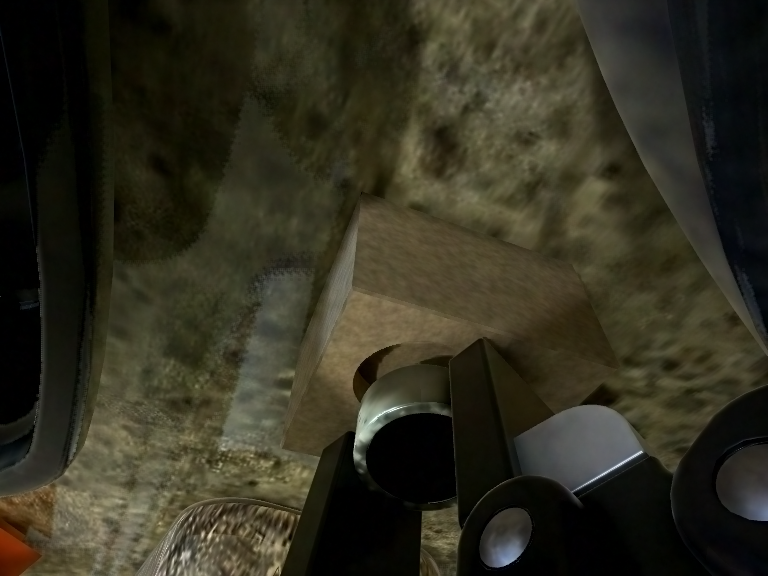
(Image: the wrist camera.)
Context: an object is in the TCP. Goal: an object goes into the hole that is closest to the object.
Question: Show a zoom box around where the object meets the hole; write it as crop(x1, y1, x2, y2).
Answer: crop(270, 260, 550, 540)
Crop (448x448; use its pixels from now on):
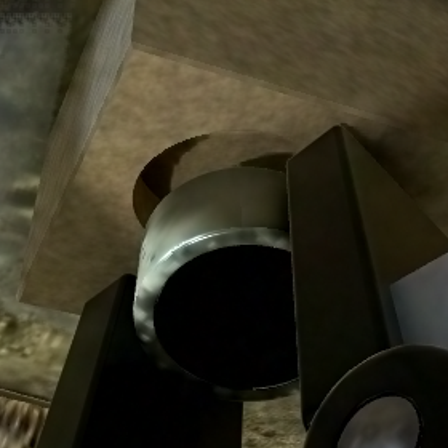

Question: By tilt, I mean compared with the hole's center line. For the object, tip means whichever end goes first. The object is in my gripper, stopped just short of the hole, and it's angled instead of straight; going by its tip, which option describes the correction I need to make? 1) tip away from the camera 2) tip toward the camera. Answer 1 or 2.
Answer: 2

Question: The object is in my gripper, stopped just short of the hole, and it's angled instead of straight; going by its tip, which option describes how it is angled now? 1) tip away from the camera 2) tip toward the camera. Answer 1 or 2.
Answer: 1

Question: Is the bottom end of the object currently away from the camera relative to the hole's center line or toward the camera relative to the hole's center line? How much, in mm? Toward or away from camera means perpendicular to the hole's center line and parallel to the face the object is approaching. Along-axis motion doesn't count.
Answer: Away, 3.3 mm

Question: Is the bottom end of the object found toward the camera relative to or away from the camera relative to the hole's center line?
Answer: Away
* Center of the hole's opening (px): (236, 202)
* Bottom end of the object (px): (243, 252)
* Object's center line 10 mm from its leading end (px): (247, 315)
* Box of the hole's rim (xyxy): [132, 130, 341, 263]
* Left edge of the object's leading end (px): (141, 255)
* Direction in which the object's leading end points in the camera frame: [0.03, -0.41, 0.91]
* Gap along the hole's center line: 4.6 mm
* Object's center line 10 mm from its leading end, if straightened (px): (248, 332)
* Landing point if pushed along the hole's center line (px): (242, 219)
